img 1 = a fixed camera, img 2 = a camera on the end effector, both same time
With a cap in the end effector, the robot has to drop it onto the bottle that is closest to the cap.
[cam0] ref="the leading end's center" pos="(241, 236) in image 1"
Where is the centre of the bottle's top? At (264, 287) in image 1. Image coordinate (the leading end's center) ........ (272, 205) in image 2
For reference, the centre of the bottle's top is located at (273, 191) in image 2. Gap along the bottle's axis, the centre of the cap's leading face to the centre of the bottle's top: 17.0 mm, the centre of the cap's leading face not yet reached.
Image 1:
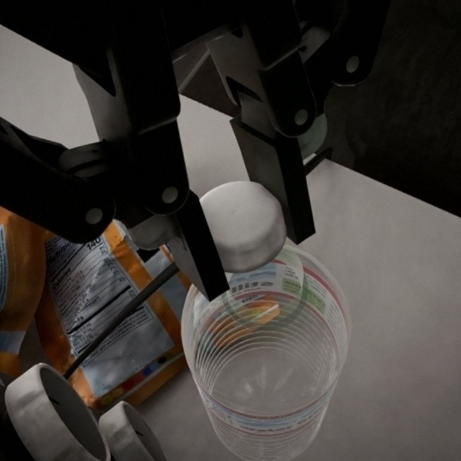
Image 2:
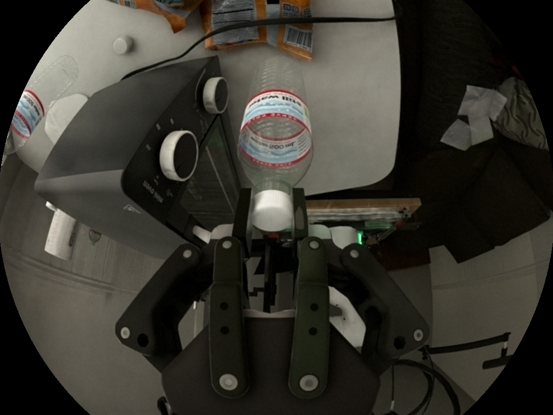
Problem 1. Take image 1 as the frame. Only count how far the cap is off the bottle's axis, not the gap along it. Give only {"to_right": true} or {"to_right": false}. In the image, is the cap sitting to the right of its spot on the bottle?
{"to_right": false}
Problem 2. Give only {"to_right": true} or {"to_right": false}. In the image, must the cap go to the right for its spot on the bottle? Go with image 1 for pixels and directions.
{"to_right": true}
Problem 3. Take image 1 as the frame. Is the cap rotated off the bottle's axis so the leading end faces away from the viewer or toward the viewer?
Toward
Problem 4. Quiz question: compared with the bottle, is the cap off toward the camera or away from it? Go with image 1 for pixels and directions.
Away from it
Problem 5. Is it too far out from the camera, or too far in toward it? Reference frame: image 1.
Too far out from the camera, 9.8 mm.
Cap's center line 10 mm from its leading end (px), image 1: (235, 214)
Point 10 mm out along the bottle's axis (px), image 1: (263, 274)
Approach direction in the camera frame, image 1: [0.06, 0.46, 0.88]
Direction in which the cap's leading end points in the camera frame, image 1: [0.19, 0.64, 0.74]
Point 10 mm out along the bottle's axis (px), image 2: (272, 203)
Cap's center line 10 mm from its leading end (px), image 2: (271, 218)
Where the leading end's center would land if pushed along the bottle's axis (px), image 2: (273, 182)
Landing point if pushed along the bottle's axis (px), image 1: (243, 260)
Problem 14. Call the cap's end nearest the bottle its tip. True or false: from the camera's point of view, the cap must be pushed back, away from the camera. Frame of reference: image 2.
True
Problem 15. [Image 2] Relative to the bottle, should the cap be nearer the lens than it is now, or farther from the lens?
Farther
